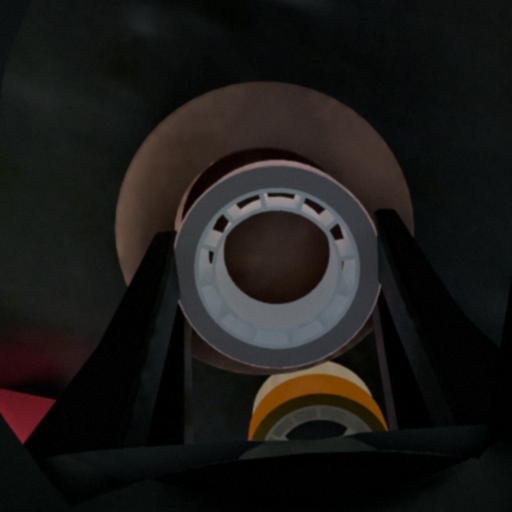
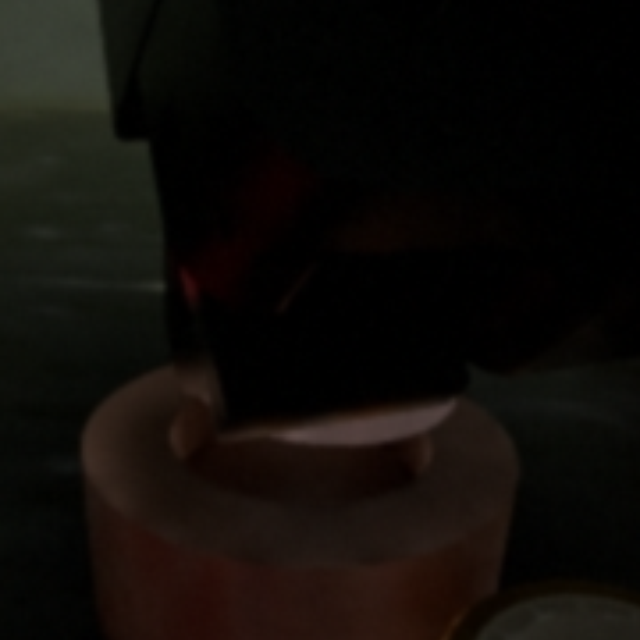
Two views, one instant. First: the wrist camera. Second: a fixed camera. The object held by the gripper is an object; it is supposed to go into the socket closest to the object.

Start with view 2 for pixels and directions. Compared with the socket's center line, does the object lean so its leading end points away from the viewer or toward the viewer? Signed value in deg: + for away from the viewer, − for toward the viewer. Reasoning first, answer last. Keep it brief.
If it were straight, the object would be seen about 66° from end-on
It's seen about 66° from end-on
Its tail end leans 66 - 66 = 0°
So: 0

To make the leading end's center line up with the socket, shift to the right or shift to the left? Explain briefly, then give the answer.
Leading end at (326,384), socket at (301,434)
Gap along the axis ≈ 10.1 mm
Pushed straight in, it lands at (322,436)
Its miss has a component of 21.5 px to the right
Scale that way ≈ 5.7 px/mm
Offset = 21.5 / 5.7 = 3.8 mm
So: left
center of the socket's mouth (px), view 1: (263,237)
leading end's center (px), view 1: (276,253)
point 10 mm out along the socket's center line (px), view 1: (262,246)
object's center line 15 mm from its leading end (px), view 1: (276,268)
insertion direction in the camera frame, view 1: [0.03, -0.23, 0.97]
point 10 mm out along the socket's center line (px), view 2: (304,382)
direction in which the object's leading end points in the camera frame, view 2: [-0.12, 0.92, 0.36]
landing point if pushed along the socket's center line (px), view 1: (276,244)
